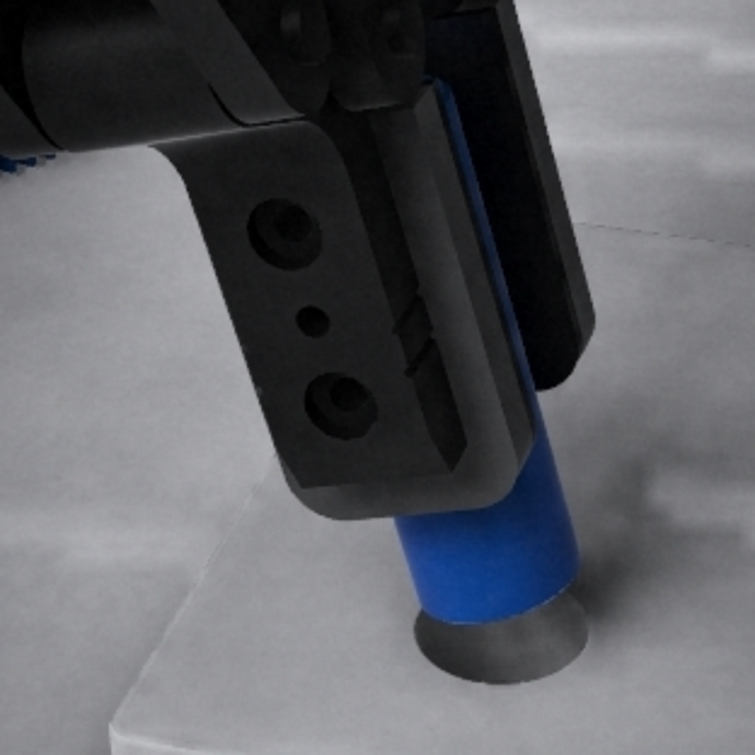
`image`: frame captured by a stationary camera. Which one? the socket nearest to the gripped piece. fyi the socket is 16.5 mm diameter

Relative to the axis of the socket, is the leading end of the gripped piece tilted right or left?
right

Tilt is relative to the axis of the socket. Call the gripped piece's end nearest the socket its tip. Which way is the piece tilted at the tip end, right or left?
Right

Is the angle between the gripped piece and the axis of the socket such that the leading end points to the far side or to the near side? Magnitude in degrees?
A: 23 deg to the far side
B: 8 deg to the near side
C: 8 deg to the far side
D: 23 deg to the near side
B

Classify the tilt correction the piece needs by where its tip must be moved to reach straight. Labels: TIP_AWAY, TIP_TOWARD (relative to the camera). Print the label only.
TIP_AWAY

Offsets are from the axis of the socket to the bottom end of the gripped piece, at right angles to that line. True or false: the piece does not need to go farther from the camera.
False

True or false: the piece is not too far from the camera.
True

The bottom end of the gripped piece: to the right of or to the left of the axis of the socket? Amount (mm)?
0.1 mm left

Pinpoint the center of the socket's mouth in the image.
(502,627)

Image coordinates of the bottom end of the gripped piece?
(500,580)

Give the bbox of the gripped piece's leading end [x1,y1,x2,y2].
[419, 536, 582, 627]

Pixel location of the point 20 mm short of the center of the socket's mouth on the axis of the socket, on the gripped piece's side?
(502,457)

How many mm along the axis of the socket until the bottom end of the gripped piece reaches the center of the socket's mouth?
6.2 mm

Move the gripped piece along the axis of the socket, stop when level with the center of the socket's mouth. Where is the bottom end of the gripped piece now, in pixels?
(500,631)

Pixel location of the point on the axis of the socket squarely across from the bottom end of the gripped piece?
(502,576)

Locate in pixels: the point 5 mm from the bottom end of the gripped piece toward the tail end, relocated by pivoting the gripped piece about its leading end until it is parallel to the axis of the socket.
(501,538)
